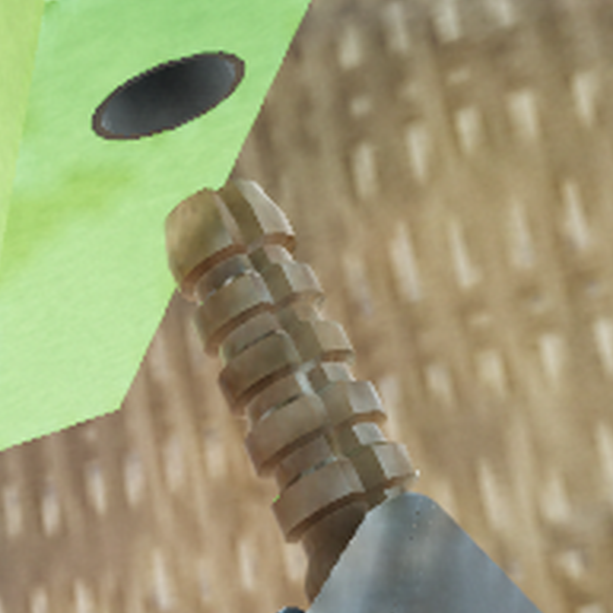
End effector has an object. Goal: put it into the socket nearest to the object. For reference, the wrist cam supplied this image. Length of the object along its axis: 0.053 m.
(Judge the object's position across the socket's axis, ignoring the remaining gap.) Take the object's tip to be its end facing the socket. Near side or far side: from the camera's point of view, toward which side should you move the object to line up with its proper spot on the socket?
Near side
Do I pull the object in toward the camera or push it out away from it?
Pull it in toward the camera, 3.0 mm.
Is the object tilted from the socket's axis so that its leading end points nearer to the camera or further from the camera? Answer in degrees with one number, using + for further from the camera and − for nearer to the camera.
6
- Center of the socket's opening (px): (169, 97)
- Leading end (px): (209, 205)
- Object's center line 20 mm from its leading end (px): (329, 459)
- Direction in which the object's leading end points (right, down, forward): [-0.41, -0.83, 0.37]
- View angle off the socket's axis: 67°
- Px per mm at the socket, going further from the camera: 5.7
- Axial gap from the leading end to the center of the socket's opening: 7.4 mm
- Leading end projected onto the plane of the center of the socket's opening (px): (170, 115)
